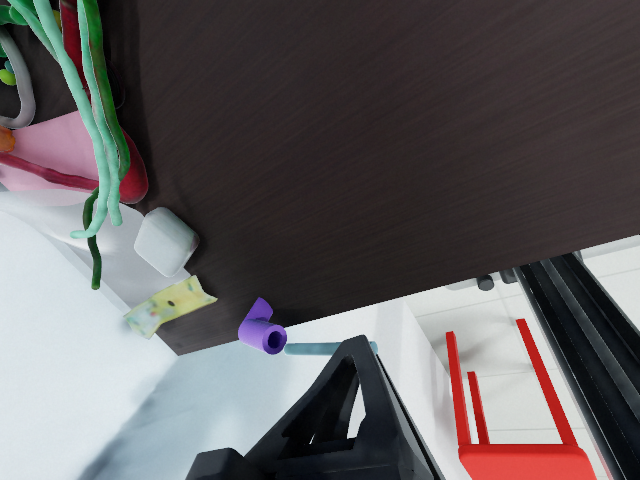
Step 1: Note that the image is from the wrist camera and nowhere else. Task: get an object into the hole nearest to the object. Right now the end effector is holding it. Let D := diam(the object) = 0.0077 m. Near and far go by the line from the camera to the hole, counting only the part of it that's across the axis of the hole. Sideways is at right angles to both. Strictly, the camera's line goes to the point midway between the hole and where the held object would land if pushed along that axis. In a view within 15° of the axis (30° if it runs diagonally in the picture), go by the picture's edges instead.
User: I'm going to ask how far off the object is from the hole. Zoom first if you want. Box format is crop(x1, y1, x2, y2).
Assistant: crop(230, 300, 330, 400)
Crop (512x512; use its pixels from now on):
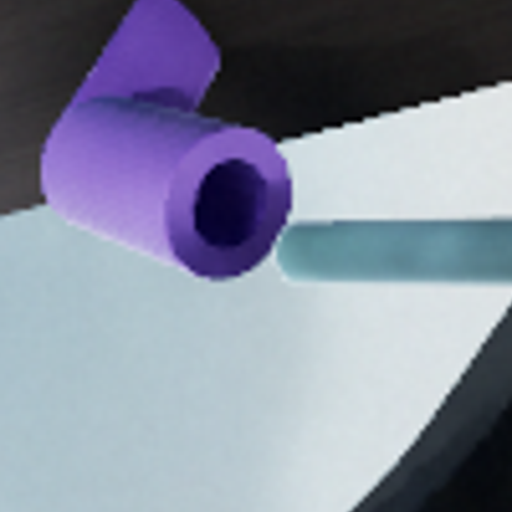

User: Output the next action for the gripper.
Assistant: Tilt the object's rear end 12 degrees down in the image and 6 degrees closer to the camera, pivoting on its leading end. Move the object 3.2 mm up in the image and 5.3 mm closer to the camera. Then slide it straight in.
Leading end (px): (295, 252)
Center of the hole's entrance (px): (230, 203)
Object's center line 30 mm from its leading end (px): (464, 251)
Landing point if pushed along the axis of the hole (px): (253, 237)
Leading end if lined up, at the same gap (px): (271, 216)
